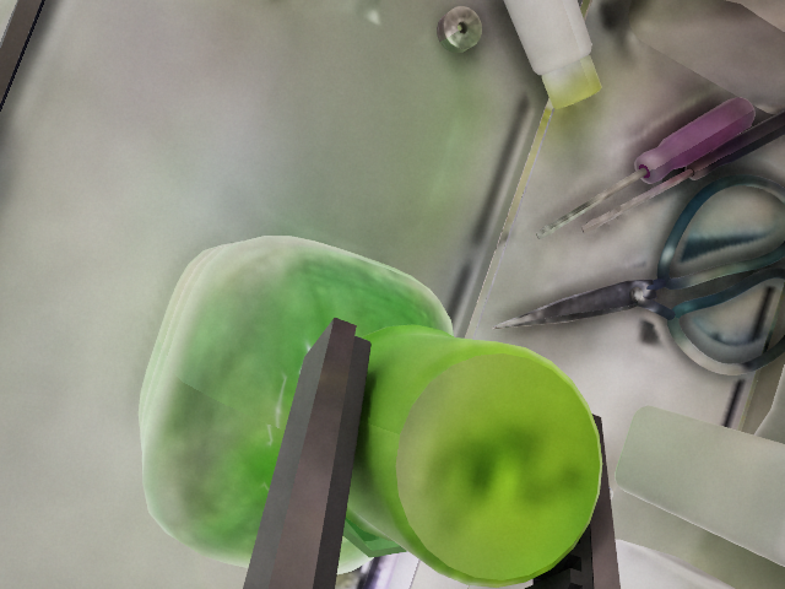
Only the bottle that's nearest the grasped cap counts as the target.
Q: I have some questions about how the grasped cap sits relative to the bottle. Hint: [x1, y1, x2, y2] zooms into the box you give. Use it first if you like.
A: [110, 139, 560, 589]
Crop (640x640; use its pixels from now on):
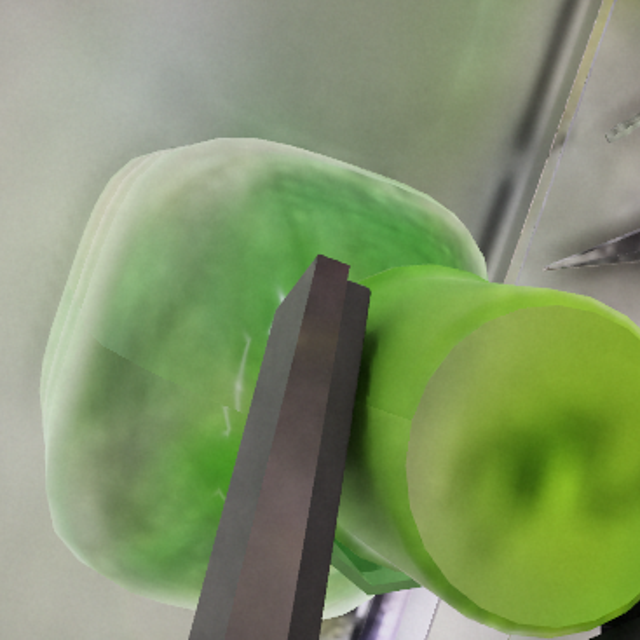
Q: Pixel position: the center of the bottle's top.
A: (405, 492)
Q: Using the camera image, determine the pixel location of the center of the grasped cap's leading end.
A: (425, 414)
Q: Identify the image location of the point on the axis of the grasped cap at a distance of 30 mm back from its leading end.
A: (533, 436)
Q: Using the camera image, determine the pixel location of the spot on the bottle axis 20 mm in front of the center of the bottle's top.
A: (458, 537)
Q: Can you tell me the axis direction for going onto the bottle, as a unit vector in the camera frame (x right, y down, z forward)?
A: [-0.34, -0.05, 0.94]
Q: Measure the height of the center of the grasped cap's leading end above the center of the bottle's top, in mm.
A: 22 mm
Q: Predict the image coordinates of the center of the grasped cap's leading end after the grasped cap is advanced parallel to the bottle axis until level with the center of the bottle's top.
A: (370, 380)
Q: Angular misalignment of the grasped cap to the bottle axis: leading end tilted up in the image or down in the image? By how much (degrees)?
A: Down, 8 degrees
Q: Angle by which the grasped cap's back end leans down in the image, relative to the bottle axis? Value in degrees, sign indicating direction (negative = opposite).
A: -8
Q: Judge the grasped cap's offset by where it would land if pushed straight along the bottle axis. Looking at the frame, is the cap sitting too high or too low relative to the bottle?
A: Too high
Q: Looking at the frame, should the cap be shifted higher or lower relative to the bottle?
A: Lower
